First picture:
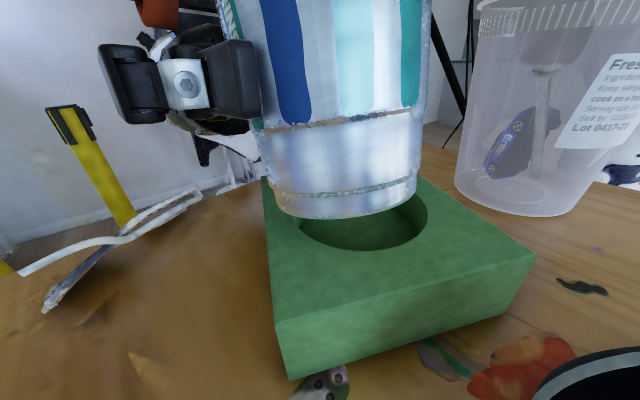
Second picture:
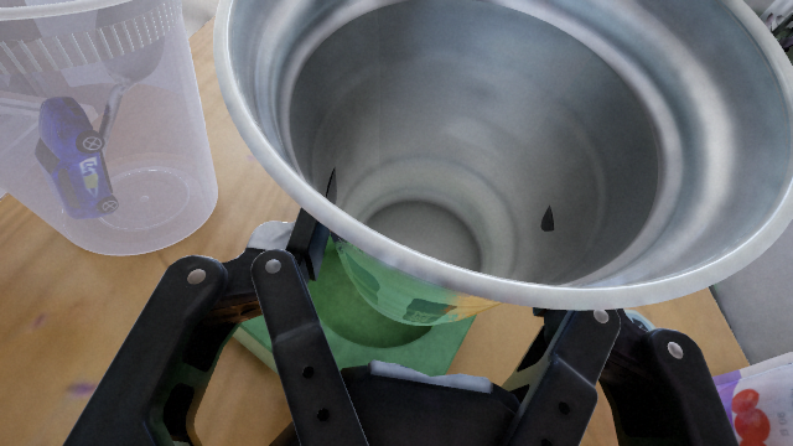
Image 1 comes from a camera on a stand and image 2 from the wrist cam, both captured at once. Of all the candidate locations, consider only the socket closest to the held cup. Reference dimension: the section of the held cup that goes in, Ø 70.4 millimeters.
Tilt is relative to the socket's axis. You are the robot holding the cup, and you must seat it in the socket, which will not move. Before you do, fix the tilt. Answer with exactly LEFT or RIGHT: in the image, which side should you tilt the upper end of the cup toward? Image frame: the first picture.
RIGHT
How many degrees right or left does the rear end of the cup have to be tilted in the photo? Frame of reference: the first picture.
7.1° right.
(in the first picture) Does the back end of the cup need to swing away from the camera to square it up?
No
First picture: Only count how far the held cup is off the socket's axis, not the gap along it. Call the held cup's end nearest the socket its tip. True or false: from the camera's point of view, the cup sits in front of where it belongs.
True
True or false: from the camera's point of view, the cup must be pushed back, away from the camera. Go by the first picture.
True
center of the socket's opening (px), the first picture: (357, 204)
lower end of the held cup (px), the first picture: (344, 192)
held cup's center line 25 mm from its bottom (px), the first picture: (337, 141)
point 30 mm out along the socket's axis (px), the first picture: (358, 155)
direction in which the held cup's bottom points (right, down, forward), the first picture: [0.15, 0.94, 0.31]
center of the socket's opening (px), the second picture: (380, 275)
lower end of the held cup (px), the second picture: (416, 257)
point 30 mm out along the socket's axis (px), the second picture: (390, 243)
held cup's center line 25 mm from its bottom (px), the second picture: (424, 238)
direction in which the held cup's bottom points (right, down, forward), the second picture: [-0.08, 0.42, 0.90]
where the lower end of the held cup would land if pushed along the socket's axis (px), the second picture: (409, 273)
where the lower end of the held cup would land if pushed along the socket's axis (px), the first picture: (344, 219)
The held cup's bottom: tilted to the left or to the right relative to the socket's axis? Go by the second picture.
right
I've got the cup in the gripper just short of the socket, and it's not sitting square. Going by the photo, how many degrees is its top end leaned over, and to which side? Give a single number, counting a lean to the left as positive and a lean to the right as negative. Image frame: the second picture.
1.6°
